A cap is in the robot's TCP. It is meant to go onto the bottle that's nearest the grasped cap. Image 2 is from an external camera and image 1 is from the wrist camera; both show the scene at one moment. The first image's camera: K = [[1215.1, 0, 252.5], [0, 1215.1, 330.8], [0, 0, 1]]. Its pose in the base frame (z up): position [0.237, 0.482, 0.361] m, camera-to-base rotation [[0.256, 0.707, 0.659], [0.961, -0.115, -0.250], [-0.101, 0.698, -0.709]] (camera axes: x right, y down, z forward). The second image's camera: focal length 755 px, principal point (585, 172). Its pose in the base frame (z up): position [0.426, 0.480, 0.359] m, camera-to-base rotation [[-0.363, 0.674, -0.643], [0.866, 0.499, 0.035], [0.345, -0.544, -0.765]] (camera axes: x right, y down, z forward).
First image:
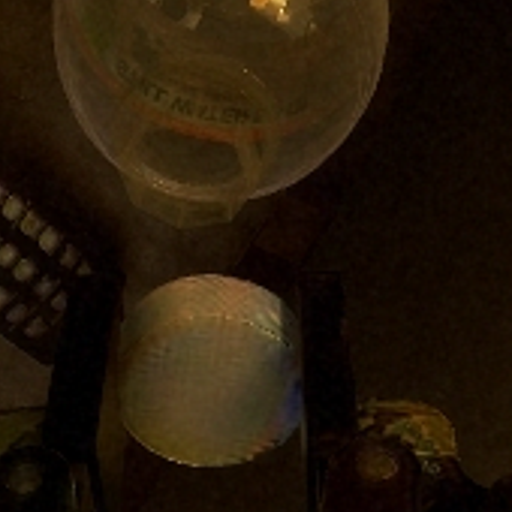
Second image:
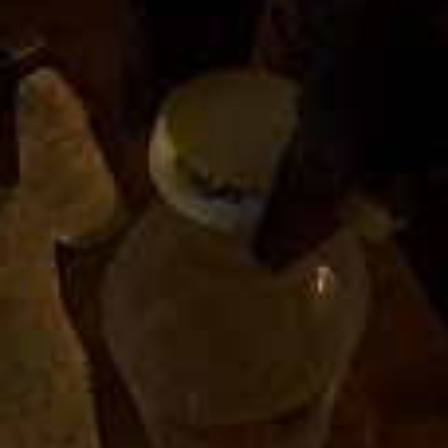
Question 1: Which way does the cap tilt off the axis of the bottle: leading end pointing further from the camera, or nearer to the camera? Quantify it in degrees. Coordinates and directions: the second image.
0°

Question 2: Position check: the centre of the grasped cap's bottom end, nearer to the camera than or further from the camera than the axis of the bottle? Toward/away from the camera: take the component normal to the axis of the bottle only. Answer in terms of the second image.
nearer

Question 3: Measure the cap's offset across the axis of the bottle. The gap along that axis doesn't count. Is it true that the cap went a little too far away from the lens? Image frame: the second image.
No

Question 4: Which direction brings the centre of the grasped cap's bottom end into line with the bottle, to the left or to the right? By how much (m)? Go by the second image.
0.000 m
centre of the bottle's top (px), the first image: (186, 175)
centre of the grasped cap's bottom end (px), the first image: (211, 354)
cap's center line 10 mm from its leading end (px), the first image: (210, 395)
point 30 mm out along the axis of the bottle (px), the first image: (158, 296)
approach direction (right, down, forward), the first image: [0.10, -0.70, 0.71]
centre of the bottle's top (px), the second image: (243, 206)
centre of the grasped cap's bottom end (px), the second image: (241, 163)
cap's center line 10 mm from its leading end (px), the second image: (252, 131)
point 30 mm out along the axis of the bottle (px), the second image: (243, 127)
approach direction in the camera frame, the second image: [-0.34, 0.54, 0.76]
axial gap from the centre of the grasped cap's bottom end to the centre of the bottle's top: 0.034 m
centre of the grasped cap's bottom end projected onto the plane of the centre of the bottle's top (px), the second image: (241, 250)
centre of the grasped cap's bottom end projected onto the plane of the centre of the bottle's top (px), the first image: (236, 212)

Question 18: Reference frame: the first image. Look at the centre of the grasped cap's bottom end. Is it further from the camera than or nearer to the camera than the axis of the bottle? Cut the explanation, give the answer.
further

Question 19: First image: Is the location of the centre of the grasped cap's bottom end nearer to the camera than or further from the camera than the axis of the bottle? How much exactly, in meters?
0.006 m further

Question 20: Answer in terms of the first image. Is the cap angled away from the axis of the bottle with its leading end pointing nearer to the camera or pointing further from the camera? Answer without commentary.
further
